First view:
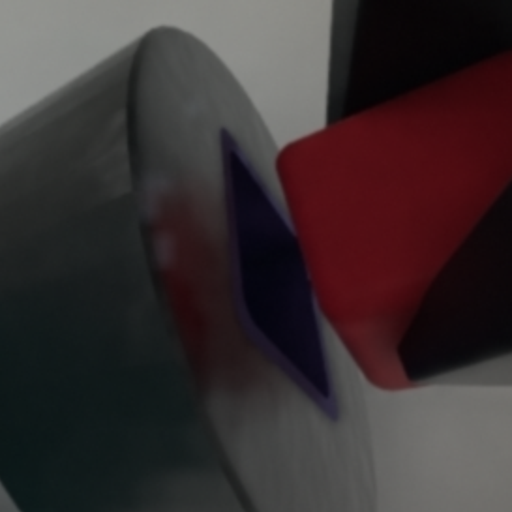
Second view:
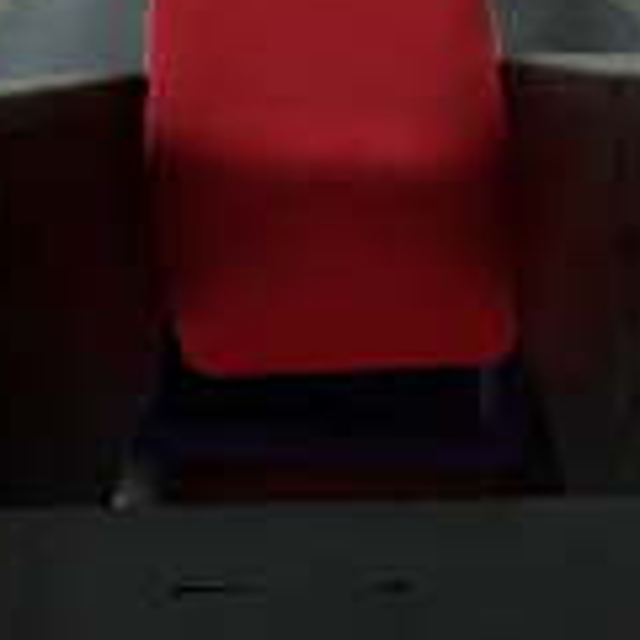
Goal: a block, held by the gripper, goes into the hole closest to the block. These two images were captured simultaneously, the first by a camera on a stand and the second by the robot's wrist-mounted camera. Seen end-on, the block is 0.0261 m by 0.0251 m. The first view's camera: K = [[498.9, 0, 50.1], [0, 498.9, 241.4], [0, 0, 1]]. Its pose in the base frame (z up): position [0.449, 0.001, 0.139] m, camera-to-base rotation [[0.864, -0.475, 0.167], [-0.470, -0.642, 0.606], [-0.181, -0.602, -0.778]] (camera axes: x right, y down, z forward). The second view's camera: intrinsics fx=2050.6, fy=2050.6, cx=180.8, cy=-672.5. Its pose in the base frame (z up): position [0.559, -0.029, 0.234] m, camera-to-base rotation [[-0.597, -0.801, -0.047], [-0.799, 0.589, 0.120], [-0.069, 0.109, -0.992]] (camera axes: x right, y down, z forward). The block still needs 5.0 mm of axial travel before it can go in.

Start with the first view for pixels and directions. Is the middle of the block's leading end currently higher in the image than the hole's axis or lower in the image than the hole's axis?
lower
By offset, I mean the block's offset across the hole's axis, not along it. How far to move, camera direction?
1.4 mm away from the camera.
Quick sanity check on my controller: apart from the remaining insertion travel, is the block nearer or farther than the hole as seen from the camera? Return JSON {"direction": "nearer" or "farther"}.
{"direction": "nearer"}
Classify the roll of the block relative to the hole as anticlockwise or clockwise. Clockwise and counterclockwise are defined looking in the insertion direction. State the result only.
anticlockwise
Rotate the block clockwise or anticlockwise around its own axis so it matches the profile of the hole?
clockwise
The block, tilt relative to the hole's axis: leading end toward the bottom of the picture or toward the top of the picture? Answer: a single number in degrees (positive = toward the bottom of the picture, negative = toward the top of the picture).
2
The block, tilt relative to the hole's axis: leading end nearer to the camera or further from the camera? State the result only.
nearer
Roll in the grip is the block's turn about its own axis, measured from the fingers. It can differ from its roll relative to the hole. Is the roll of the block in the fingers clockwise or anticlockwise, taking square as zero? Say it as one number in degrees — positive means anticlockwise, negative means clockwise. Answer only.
1
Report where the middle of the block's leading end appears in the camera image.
(320, 273)
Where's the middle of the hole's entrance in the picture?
(280, 273)
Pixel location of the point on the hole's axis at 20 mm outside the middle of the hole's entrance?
(460, 226)
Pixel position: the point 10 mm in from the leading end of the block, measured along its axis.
(410, 247)
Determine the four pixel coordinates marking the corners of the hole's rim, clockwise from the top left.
(228, 141), (302, 247), (332, 405), (244, 314)
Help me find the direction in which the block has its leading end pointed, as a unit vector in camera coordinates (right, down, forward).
[-0.79, 0.34, 0.51]
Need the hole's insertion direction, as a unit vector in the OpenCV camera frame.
[-0.75, 0.30, 0.59]
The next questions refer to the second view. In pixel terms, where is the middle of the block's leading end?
(343, 223)
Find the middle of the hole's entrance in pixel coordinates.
(319, 250)
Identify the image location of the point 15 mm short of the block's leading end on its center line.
(329, 103)
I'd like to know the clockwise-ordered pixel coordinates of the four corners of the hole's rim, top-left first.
(164, 89), (478, 101), (498, 437), (138, 419)
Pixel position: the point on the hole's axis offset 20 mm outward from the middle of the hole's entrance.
(321, 106)
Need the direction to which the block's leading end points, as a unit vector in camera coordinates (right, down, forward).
[0.11, 0.83, 0.54]
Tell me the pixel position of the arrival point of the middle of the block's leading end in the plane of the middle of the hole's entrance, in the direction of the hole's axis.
(342, 257)
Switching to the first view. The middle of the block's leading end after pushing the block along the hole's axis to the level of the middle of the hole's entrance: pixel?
(280, 282)
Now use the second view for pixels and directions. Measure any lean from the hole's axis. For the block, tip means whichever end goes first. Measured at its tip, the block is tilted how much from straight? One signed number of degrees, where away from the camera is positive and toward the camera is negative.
-3°
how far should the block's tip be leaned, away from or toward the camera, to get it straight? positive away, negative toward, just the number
+3°
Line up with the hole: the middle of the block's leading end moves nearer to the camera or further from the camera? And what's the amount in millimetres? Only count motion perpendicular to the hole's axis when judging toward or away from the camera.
0.4 mm further
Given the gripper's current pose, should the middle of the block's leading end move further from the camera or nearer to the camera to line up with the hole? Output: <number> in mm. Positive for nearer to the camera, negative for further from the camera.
-0.4
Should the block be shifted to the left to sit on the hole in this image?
Yes
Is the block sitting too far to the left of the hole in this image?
No
